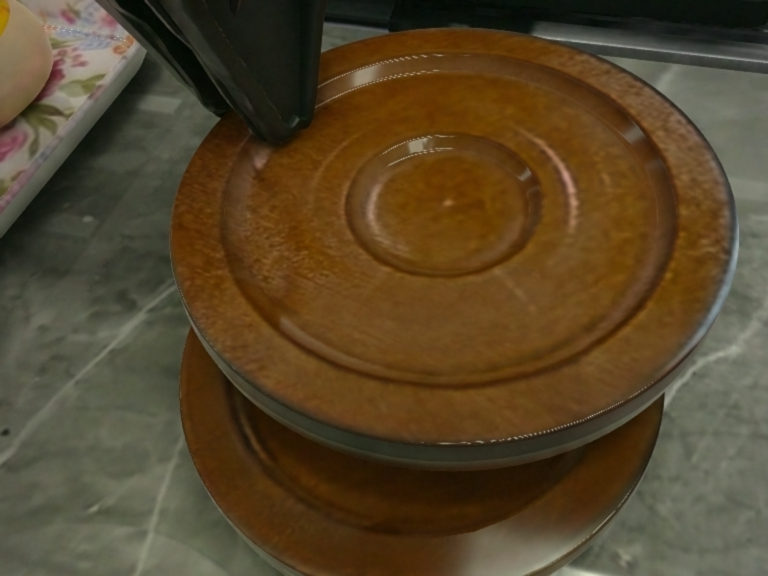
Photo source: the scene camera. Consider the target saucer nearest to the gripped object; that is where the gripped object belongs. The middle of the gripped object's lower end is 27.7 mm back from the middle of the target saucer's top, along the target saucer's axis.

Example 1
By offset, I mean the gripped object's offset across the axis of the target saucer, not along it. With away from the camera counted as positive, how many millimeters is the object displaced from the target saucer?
12.8 mm

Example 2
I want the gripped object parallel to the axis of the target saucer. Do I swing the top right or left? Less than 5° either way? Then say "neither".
neither

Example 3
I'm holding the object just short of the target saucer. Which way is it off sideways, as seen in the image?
Right.

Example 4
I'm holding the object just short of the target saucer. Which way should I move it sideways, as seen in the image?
Left.
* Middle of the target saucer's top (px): (416, 347)
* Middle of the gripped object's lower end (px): (444, 227)
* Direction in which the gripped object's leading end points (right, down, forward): [0.07, 0.60, 0.80]
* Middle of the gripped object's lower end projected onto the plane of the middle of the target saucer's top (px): (444, 301)
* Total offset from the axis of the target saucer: 14.7 mm
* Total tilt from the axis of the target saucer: 0.2°
